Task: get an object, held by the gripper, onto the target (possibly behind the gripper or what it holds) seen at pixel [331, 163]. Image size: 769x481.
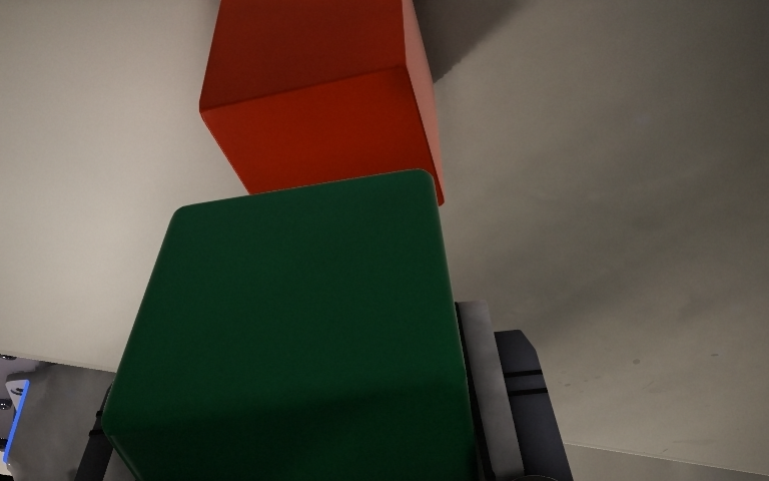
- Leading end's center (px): (327, 282)
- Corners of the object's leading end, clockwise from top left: (171, 202), (430, 161), (455, 347), (247, 376)
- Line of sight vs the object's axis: 42°
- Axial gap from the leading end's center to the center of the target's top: 38.2 mm
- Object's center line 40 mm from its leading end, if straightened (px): (321, 474)
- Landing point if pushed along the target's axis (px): (332, 152)
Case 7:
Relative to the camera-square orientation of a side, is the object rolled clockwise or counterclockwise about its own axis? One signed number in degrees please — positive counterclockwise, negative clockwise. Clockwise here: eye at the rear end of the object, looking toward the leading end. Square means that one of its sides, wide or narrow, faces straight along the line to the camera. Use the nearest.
13
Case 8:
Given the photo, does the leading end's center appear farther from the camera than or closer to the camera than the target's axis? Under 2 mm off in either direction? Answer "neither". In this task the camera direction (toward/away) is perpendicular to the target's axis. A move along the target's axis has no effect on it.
Closer
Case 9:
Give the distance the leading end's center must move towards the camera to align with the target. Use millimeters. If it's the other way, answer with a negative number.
-3.7
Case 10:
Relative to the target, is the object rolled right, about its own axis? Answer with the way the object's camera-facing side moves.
Yes
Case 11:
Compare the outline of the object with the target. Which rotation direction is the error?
Clockwise
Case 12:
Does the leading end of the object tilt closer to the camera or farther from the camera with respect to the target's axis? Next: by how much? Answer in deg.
Farther, 14°
